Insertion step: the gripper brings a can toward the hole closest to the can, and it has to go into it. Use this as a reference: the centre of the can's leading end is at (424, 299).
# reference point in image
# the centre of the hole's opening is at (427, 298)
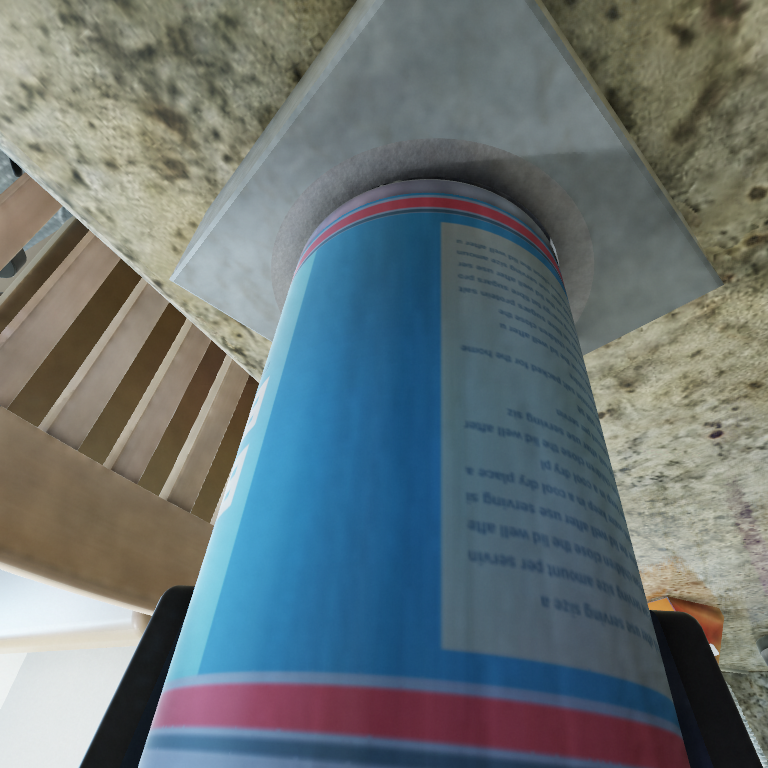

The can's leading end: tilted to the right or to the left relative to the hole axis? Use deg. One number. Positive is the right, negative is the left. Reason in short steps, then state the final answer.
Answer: Leading end at (424, 299)
50 mm back along its center line: (419, 450)
If it were straight, that would be at (422, 452)
The difference has a component of 2.5 px to the left
At about 4.64 px/mm, that's 2.5 / 4.64 = 0.5 mm
Its back end leans asin(0.5 / 50) = 1° that way, so its leading end points to the right
So: 1
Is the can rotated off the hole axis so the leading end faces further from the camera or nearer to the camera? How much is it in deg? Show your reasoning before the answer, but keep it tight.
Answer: If it were straight, the can would be seen about 41° from end-on
It's seen about 40° from end-on
Its back end leans 41 - 40 = 1° nearer to the camera, so its leading end points further from the camera
So: further, 1 degree
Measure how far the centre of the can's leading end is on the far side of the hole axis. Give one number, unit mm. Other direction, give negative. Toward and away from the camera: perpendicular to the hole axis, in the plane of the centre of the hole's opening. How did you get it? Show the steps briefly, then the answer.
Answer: Leading end at (424, 299), hole at (427, 298)
Gap along the axis ≈ 4.7 mm
Pushed straight in, it lands at (424, 289)
Its miss has a component of 9.5 px nearer to the camera
Scale that way ≈ 2.68 px/mm
Offset = 9.5 / 2.68 = 3.5 mm
So: -3.5
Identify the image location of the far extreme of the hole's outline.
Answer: (426, 379)
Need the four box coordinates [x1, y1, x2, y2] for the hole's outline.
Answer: [301, 176, 559, 379]
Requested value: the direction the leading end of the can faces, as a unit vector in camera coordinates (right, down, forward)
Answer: [0.08, -0.76, 0.64]
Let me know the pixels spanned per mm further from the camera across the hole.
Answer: 2.6
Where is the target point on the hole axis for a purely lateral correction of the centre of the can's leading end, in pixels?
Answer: (427, 309)
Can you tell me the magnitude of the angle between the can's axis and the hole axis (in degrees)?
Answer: 1 degree
